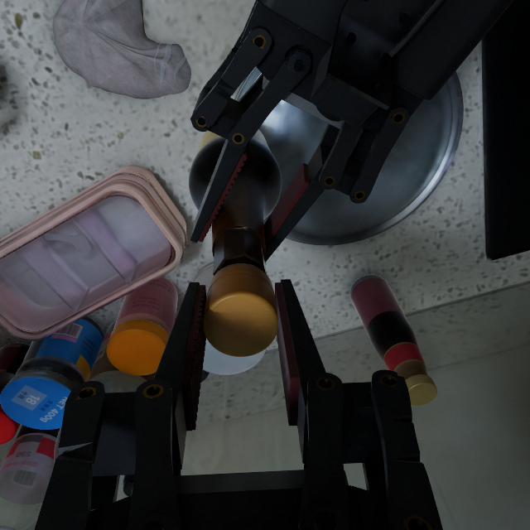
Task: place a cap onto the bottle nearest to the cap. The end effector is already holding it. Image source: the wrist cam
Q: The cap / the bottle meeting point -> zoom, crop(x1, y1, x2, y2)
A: crop(140, 200, 300, 360)
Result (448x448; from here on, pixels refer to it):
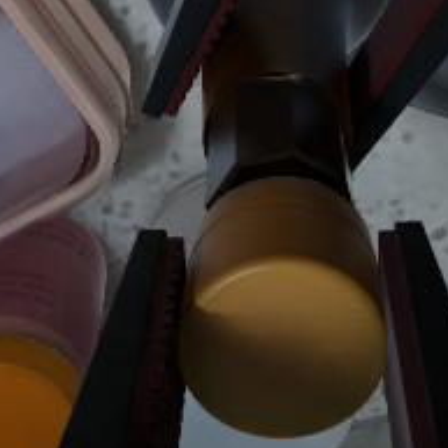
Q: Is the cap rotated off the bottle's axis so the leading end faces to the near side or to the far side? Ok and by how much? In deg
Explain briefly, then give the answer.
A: Leading end at (282, 258)
30 mm back along its center line: (283, 346)
If it were straight, that would be at (287, 364)
The difference has a component of 16.8 px to the near side
At about 4.95 px/mm, that's 16.8 / 4.95 = 3.4 mm
Its rear end leans asin(3.4 / 30) = 7° that way, so its leading end points to the far side
So: far side, 7 degrees
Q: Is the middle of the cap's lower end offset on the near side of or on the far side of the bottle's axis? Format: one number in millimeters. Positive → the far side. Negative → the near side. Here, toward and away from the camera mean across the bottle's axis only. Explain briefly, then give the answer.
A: Leading end at (282, 258), bottle at (282, 217)
Gap along the axis ≈ 7.4 mm
Pushed straight on, it lands at (281, 235)
Its miss has a component of 18.8 px to the far side
Scale that way ≈ 4.54 px/mm
Offset = 18.8 / 4.54 = 4.1 mm
So: 4.1
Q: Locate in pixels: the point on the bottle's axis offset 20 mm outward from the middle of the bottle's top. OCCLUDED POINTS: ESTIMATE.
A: (285, 279)
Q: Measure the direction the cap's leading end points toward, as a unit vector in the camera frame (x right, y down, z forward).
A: [-0.05, -0.41, 0.91]
